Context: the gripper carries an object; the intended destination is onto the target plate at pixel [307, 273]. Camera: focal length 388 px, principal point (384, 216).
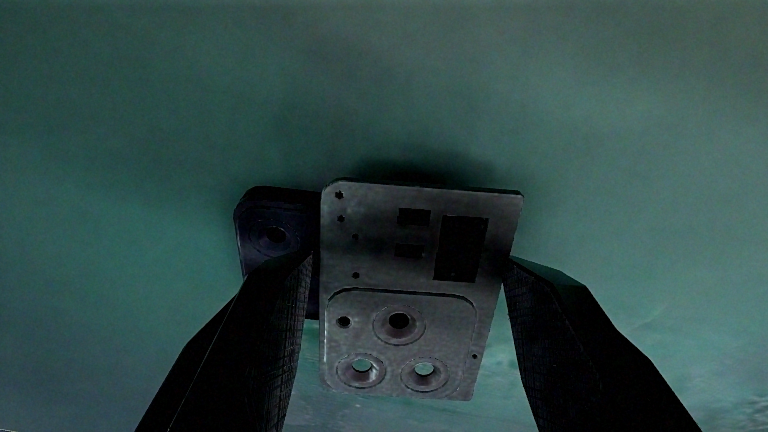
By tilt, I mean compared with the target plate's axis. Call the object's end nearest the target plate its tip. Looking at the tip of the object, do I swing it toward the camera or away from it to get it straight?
Toward

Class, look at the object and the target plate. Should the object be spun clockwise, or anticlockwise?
clockwise

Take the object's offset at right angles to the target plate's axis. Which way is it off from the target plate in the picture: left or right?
Right

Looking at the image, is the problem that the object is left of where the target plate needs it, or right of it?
It's right of it.

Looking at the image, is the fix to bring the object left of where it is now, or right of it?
The fix is to bring it left.

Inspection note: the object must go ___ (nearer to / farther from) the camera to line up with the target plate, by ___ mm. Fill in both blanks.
Farther from, 6 mm

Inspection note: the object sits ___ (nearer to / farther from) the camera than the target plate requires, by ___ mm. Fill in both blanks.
Nearer to, 6 mm
